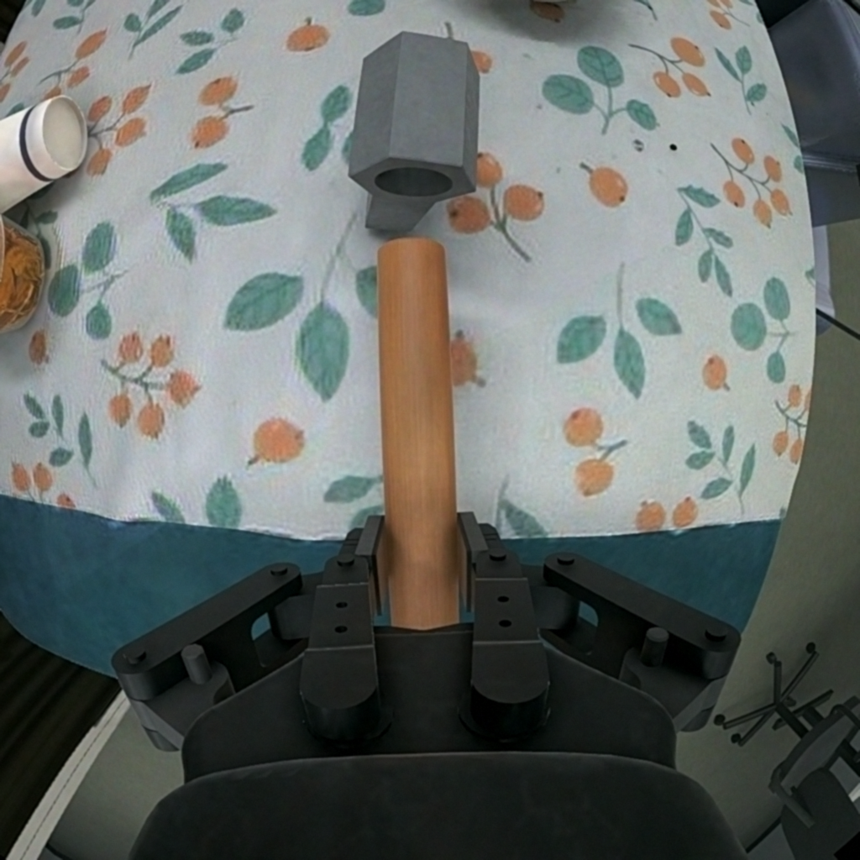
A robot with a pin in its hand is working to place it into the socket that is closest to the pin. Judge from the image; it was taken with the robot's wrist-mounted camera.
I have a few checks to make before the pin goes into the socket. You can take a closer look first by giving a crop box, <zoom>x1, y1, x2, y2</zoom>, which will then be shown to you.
<zoom>240, 120, 620, 500</zoom>
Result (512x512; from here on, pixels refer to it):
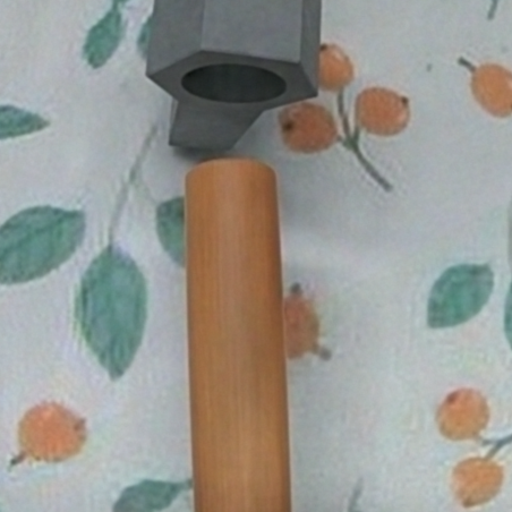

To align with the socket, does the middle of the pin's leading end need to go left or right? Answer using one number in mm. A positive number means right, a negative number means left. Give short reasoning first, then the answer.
Leading end at (230, 174), socket at (233, 85)
Gap along the axis ≈ 22.3 mm
Pushed straight in, it lands at (235, 100)
Its miss has a component of 2.8 px right
Scale that way ≈ 3.73 px/mm
Offset = 2.8 / 3.73 = 0.8 mm
Answer: -0.8

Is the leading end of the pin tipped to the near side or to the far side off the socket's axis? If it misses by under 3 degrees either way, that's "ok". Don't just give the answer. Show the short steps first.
If it were straight, the pin would be seen about 77° from end-on
It's seen about 69° from end-on
Its tail end leans 77 - 69 = 8° to the near side, so its leading end points to the far side
Answer: far side

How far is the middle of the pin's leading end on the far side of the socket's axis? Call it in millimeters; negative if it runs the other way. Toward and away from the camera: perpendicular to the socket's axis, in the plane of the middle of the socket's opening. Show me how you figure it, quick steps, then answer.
Leading end at (230, 174), socket at (233, 85)
Gap along the axis ≈ 22.3 mm
Pushed straight in, it lands at (235, 100)
Its miss has a component of 15.1 px to the far side
Scale that way ≈ 1.29 px/mm
Offset = 15.1 / 1.29 = 11.7 mm
Answer: +11.7

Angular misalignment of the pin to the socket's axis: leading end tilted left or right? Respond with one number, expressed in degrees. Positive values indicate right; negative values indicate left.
-5
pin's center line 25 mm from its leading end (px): (233, 261)
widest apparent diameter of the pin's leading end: 92 px
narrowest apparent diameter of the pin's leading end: 34 px
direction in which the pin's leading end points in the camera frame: [-0.04, -1.00, -0.05]
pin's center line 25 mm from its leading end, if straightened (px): (225, 263)
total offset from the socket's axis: 11.7 mm
